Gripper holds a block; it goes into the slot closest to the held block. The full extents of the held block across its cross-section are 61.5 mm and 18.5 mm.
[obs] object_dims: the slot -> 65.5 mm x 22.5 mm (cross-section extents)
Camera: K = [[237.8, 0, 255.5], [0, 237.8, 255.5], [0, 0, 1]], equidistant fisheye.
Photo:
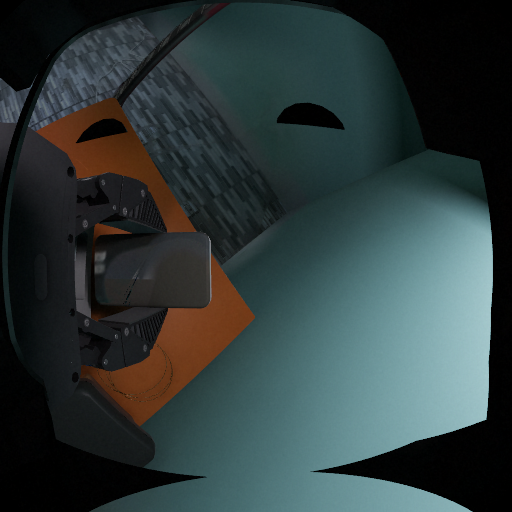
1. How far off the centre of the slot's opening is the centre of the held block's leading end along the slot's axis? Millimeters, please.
21 mm

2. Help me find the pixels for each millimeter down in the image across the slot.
1.1

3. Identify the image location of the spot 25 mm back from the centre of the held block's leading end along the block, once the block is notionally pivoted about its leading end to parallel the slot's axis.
[123, 269]

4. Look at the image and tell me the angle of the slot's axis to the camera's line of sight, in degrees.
62.3

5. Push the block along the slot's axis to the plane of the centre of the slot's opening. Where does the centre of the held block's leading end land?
[79, 269]

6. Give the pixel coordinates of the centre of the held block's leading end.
[98, 269]

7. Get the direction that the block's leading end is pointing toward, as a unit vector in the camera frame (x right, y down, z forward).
[-0.99, 0.01, -0.10]

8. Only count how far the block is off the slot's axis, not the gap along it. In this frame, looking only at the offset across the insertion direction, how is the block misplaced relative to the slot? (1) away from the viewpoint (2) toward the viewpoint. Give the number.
2

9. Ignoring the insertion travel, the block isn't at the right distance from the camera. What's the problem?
It's too close to the camera.

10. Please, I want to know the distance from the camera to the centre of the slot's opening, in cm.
24.3 cm

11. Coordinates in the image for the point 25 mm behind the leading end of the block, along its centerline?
[121, 270]

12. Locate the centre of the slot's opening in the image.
[80, 264]

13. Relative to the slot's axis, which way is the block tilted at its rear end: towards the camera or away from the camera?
towards

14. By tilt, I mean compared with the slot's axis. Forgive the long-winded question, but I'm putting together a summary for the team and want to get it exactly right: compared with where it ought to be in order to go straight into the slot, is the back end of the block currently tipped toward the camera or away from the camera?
Toward

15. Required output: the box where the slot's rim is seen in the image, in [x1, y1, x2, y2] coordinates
[74, 227, 88, 299]

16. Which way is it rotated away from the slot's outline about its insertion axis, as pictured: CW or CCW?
CCW

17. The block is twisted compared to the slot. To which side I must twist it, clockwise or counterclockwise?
Clockwise

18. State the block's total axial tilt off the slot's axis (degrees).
8.6
